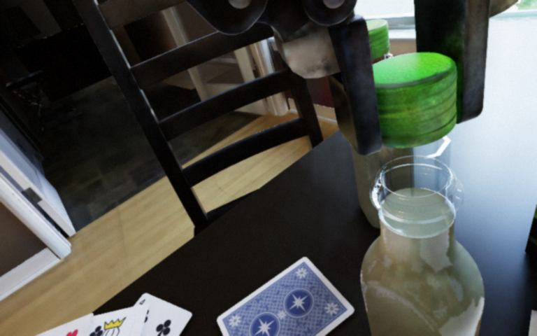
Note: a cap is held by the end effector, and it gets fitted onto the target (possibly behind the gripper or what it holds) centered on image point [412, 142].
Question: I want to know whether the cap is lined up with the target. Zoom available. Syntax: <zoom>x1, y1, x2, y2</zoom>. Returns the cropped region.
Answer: <zoom>360, 60, 490, 190</zoom>
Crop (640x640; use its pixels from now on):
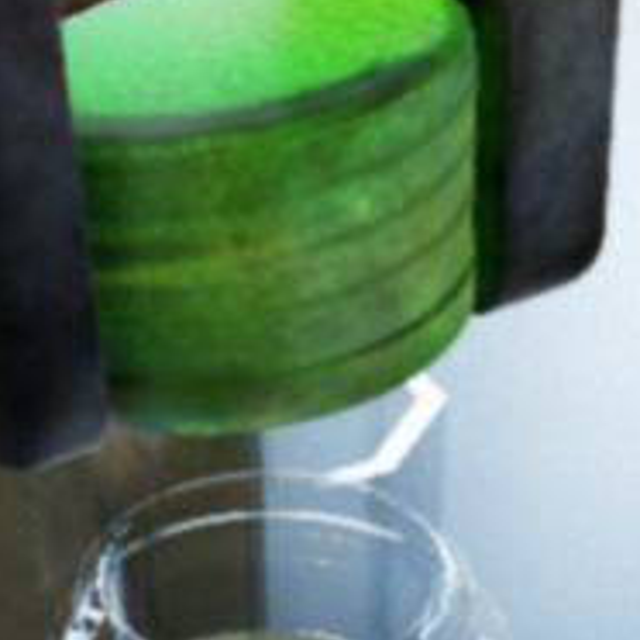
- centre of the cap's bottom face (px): (231, 317)
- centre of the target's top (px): (257, 404)
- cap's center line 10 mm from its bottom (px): (221, 170)
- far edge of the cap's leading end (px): (228, 218)
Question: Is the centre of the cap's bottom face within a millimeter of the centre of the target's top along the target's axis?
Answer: no
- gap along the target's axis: 5.5 mm
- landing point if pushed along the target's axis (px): (235, 391)
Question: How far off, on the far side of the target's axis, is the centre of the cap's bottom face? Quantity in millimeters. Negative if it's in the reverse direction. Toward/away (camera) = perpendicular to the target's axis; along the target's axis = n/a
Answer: 1.6
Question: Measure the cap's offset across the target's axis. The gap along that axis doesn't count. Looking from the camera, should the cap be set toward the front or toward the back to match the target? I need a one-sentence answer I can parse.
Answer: It should be set toward the front.
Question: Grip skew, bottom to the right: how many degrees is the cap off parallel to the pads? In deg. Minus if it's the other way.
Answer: 0.2
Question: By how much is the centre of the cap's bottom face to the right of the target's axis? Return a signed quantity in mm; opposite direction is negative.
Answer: -1.3
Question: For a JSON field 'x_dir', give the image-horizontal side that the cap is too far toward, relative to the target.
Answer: left
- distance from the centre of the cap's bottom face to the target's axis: 2.1 mm
